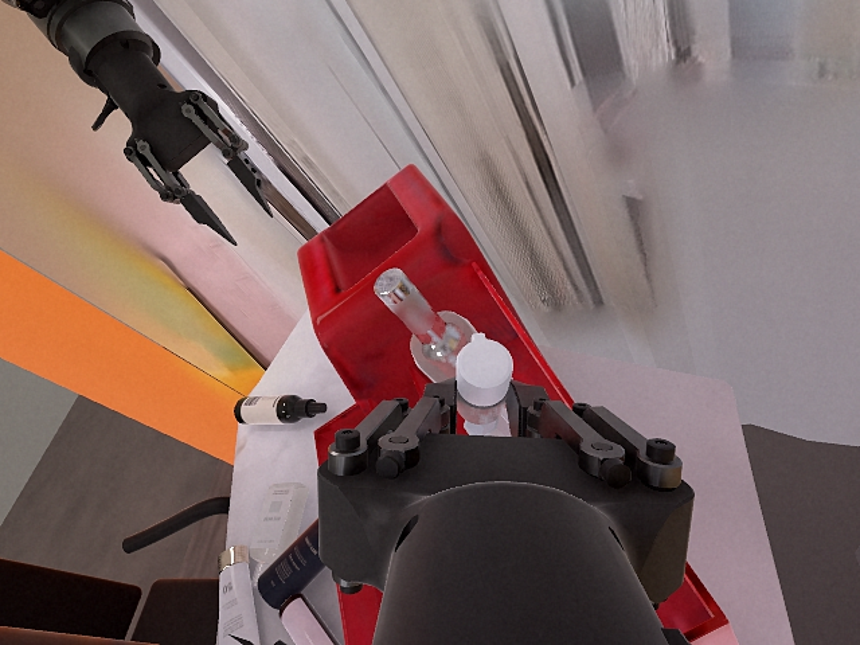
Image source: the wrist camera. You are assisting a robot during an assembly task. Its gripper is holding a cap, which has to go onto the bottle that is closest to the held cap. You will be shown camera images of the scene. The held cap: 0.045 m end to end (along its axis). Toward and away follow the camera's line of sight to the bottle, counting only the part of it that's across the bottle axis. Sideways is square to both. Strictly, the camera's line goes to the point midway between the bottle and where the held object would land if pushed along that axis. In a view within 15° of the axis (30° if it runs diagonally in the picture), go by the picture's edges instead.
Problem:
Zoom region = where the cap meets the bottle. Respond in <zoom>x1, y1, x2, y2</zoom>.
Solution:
<zoom>390, 340, 540, 490</zoom>
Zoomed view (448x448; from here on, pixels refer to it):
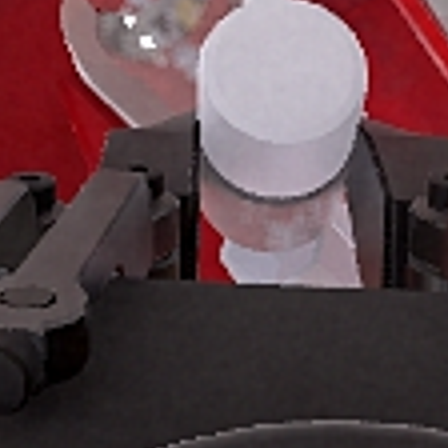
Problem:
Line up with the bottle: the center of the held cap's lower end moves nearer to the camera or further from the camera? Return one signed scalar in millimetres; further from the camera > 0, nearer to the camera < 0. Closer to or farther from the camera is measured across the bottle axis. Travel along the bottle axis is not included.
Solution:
-2.3
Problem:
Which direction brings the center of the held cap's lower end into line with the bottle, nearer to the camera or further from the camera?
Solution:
nearer
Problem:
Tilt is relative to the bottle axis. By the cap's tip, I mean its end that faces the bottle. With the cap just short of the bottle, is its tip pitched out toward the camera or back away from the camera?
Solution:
Back away from the camera
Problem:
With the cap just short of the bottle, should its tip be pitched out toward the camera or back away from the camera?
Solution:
Out toward the camera
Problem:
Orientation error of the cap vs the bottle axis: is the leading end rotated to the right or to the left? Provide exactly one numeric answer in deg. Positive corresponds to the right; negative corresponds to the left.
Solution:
-16
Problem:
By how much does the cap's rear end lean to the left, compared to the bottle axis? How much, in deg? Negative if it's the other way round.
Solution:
-16
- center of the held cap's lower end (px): (268, 182)
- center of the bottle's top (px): (273, 239)
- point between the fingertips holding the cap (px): (270, 129)
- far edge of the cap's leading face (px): (225, 126)
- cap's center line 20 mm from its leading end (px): (274, 136)
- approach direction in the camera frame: [0.49, 0.56, 0.67]
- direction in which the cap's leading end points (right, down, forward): [0.04, 0.51, 0.86]
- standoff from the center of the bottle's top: 9.3 mm
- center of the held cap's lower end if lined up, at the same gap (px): (250, 215)
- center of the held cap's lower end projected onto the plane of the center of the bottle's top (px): (290, 206)
